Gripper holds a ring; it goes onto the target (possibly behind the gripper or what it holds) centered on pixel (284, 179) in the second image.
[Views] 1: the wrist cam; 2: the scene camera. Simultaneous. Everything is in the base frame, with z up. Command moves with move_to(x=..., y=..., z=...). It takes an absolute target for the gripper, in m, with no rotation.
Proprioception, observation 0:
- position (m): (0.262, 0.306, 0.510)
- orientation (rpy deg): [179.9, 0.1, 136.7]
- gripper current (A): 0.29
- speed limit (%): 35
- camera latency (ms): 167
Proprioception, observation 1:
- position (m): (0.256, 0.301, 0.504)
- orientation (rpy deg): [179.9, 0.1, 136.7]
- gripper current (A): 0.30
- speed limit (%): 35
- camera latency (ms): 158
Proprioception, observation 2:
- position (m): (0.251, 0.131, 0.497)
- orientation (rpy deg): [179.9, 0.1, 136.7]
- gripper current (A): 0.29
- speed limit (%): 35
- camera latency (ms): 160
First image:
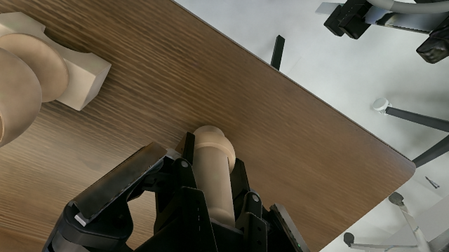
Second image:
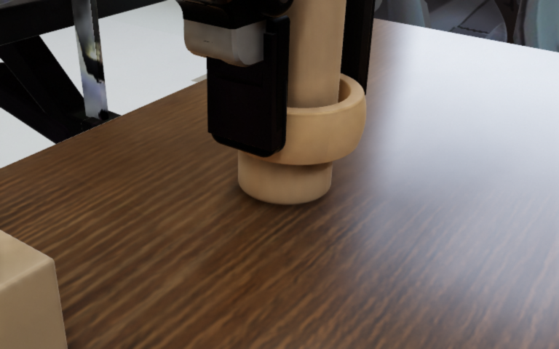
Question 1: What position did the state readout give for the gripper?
(0.251, 0.131, 0.497)
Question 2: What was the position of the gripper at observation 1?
(0.256, 0.301, 0.504)
